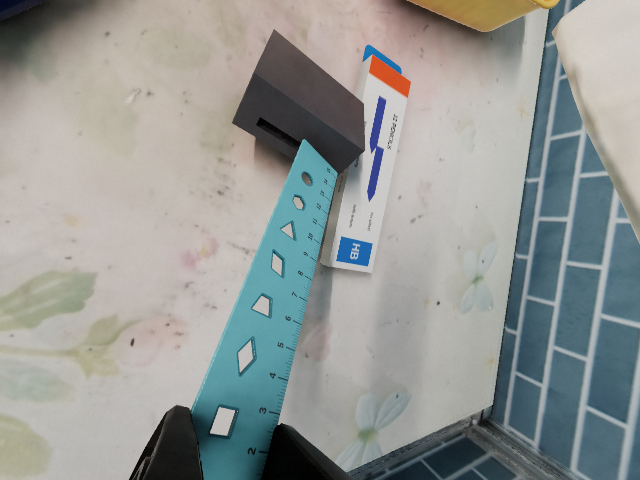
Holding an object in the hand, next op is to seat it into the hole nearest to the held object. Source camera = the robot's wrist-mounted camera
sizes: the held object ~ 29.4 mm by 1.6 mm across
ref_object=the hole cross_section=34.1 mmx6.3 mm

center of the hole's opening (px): (283, 137)
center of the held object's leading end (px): (321, 157)
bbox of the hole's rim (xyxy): [255, 116, 310, 155]
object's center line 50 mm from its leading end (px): (300, 220)
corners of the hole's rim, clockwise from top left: (260, 116), (310, 148), (304, 155), (255, 125)
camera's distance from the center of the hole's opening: 16.5 cm
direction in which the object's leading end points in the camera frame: [0.19, -0.80, 0.57]
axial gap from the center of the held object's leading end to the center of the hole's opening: 11.0 mm
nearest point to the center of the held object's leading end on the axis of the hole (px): (280, 149)
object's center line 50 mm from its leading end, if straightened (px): (312, 225)
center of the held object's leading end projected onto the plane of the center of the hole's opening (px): (322, 145)
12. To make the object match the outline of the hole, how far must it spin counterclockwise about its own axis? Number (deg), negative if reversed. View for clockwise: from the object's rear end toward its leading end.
10.8
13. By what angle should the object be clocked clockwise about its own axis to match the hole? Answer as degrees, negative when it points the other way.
-10.8
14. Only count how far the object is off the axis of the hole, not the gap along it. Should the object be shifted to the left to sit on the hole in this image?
Yes
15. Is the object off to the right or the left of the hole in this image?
The right
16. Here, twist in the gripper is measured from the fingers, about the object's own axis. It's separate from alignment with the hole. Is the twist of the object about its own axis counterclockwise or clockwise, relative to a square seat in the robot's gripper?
clockwise
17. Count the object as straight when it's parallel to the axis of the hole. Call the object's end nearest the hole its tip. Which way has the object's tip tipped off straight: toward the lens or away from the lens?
Away from the lens, by 1.6°.
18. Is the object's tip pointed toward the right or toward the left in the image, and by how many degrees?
Toward the right, 7.1°
